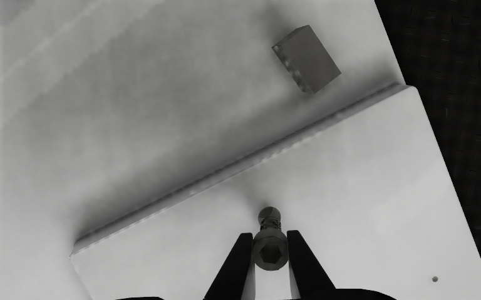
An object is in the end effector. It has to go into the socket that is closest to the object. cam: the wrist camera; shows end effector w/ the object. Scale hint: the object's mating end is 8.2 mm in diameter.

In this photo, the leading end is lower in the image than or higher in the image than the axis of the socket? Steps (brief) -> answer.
Leading end at x=270, y=225, socket at x=269, y=217
Gap along the axis ≈ 1.1 mm
Pushed straight in, it lands at x=270, y=224
Its miss has a component of 7.1 px toward the bottom of the picture
Scale that way ≈ 2.44 px/mm
Offset = 7.1 / 2.44 = 2.9 mm
Answer: lower
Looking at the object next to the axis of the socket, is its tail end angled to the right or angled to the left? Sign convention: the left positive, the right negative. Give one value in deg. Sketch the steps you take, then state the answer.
Leading end at x=270, y=225
20 mm back along its center line: x=270, y=244
If it were straight, that would be at x=283, y=243
The difference has a component of 12.1 px to the left
At about 2.77 px/mm, that's 12.1 / 2.77 = 4.4 mm
Its tail end leans asin(4.4 / 20) = 13° that way, so its leading end points to the right
Answer: 13
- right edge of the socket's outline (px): x=280, y=217
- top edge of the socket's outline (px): x=269, y=206
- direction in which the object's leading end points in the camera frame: [0.06, -0.18, 0.98]
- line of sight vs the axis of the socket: 21°
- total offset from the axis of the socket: 2.9 mm
